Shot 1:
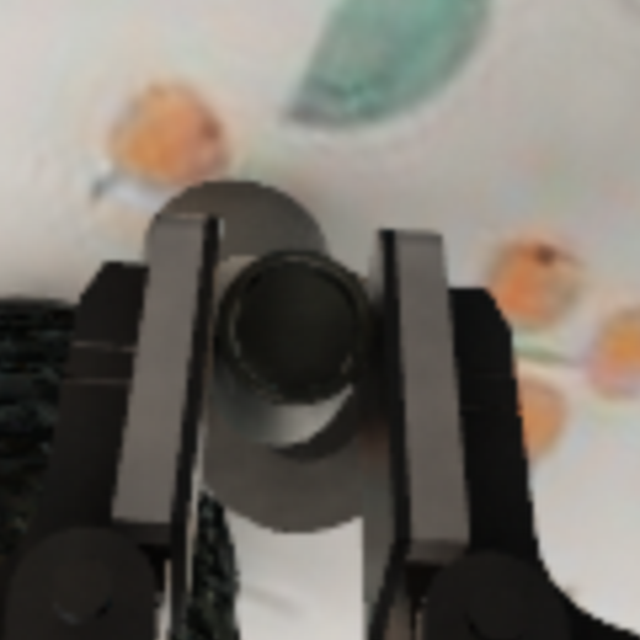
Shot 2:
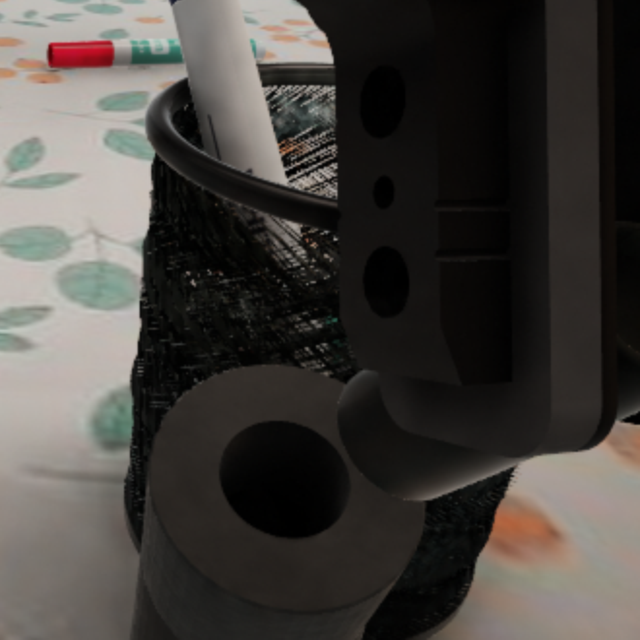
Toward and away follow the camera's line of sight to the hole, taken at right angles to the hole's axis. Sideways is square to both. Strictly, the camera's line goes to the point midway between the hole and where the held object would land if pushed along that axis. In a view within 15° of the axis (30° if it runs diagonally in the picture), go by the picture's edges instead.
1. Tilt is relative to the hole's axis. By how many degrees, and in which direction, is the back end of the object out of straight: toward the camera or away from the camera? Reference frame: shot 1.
18°, toward the camera
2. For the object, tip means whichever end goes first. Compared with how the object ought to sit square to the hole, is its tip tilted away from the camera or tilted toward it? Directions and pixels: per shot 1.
Away from the camera
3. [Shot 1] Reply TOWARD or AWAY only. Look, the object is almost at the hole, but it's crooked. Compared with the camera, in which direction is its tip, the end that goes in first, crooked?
AWAY
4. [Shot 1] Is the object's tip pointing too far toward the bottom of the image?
Yes
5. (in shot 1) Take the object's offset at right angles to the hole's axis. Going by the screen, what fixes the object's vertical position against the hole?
Bring it lower
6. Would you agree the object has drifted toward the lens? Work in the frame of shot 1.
Yes
